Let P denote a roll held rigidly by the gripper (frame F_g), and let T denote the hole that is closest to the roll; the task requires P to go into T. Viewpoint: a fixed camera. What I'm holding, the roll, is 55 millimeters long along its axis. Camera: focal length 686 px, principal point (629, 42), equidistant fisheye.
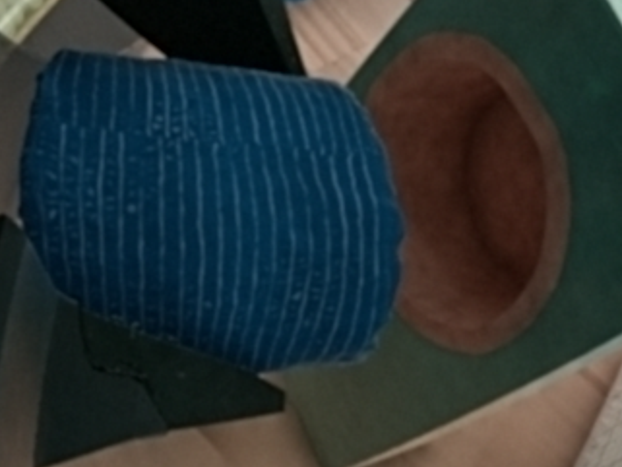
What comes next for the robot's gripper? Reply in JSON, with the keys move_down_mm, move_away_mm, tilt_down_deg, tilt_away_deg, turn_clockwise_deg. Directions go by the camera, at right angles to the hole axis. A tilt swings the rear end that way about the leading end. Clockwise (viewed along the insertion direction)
{"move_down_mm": -4.6, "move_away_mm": 2.1, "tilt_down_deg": 5, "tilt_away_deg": -11, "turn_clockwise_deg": 0}
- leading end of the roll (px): (349, 225)
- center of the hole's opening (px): (441, 192)
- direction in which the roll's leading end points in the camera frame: [0.71, 0.14, 0.69]
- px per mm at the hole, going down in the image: 5.0
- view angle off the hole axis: 49°
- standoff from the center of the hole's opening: 24.1 mm
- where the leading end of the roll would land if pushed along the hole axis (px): (451, 215)
